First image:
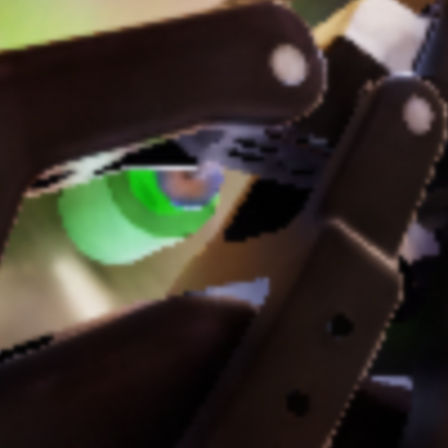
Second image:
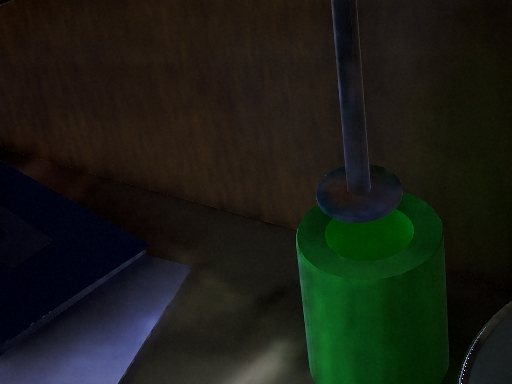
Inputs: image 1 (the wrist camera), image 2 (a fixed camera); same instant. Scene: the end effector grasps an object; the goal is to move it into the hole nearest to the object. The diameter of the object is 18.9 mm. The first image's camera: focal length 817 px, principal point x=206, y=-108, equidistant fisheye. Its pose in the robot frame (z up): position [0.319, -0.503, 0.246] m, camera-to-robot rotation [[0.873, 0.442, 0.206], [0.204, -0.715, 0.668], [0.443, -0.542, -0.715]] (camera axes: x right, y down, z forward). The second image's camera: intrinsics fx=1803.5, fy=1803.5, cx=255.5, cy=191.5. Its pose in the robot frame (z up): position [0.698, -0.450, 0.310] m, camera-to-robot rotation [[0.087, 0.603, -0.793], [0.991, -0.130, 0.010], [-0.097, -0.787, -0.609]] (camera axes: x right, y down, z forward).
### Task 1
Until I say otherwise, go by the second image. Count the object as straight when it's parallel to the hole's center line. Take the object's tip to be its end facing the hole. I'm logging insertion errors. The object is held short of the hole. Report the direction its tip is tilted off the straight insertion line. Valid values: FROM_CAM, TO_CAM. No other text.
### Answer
FROM_CAM

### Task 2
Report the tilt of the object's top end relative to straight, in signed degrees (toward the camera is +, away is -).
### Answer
+2°

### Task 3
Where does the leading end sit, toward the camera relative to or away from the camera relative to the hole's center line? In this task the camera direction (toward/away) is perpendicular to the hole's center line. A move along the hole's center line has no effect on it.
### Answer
toward

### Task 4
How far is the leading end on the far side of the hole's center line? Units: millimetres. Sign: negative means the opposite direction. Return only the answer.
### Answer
-1.4
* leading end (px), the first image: x=186, y=173
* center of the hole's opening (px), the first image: x=164, y=178
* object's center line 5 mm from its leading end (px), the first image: x=195, y=168
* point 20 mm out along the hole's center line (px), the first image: x=197, y=156
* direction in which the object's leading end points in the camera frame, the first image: [-0.47, 0.53, 0.71]
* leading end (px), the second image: x=359, y=196
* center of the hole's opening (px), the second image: x=369, y=232
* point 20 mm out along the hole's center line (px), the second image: x=363, y=161
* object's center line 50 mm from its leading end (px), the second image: x=344, y=6
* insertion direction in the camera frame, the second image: [0.10, 0.79, 0.61]
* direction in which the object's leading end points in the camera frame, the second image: [0.10, 0.77, 0.63]
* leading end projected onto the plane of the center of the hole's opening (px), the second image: x=362, y=236
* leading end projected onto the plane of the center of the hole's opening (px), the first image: x=167, y=185

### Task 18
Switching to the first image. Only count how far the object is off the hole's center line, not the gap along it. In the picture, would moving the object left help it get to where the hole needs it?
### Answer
Yes

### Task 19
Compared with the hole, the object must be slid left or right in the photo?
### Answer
Left
